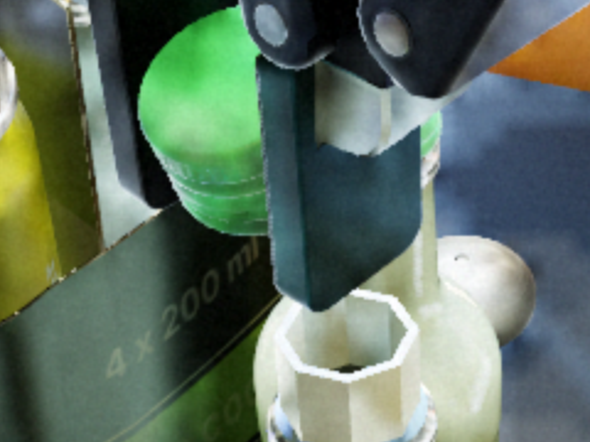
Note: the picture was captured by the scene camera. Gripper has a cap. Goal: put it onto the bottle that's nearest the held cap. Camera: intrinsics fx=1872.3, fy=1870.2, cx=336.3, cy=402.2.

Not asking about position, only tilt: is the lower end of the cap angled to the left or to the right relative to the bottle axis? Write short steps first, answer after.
Lower end at (273, 161)
10 mm back along its center line: (248, 113)
If it were straight, that would be at (267, 97)
The difference has a component of 20.2 px to the left
At about 7.91 px/mm, that's 20.2 / 7.91 = 2.6 mm
Its rear end leans asin(2.6 / 10) = 15° that way, so its lower end points to the right
Final answer: Right

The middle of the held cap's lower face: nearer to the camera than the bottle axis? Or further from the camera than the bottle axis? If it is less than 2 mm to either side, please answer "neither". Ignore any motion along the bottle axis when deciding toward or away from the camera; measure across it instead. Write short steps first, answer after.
Lower end at (273, 161), bottle at (345, 332)
Gap along the axis ≈ 31.7 mm
Pushed straight on, it lands at (289, 343)
Its miss has a component of 6.1 px nearer to the camera
Scale that way ≈ 4.62 px/mm
Offset = 6.1 / 4.62 = 1.3 mm
Final answer: neither

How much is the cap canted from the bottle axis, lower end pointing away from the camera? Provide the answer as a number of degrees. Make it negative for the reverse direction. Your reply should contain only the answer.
15
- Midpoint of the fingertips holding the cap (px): (264, 219)
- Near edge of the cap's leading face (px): (284, 237)
